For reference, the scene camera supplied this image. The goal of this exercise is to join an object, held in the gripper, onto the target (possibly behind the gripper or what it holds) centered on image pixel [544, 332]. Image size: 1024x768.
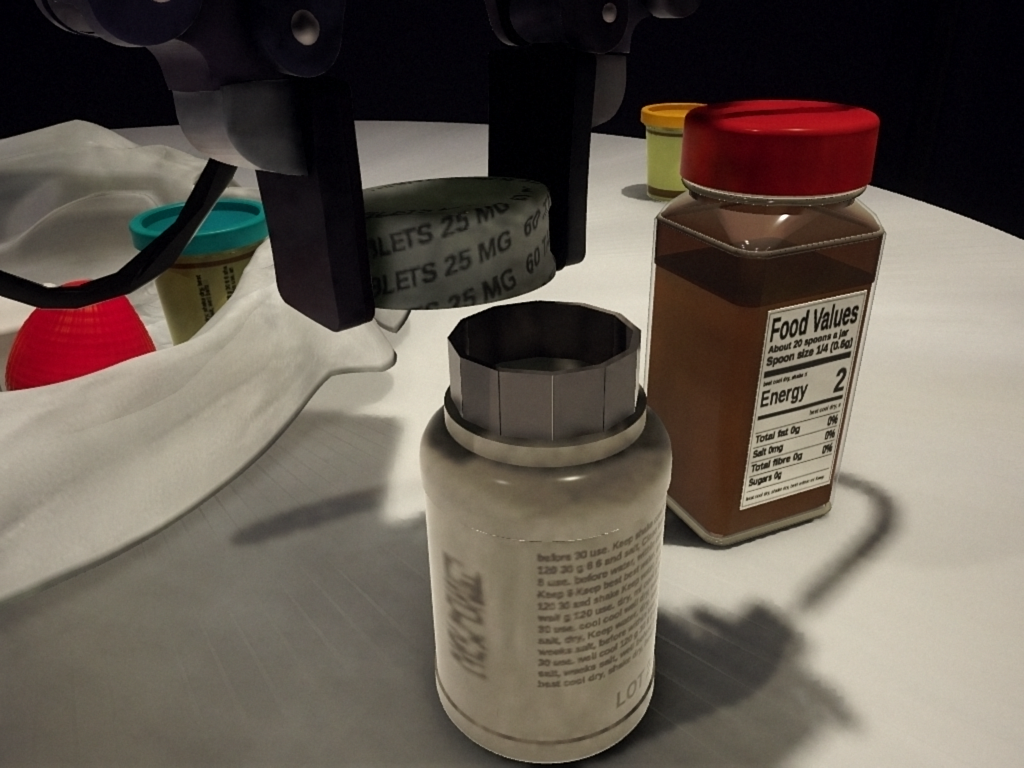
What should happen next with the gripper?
Swing the object's back end 3 deg to the right and 5 deg toward the viewer, pivoting on its bottom. Shift the object 17.0 mm to the right and 10.0 mm toward the viewer. Then push it straight on.
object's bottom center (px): x=446, y=277
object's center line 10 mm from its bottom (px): x=441, y=222
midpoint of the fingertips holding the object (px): x=442, y=290
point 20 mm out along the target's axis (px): x=544, y=220
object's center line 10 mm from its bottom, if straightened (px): x=443, y=223
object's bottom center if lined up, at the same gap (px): x=544, y=294
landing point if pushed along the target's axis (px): x=448, y=313
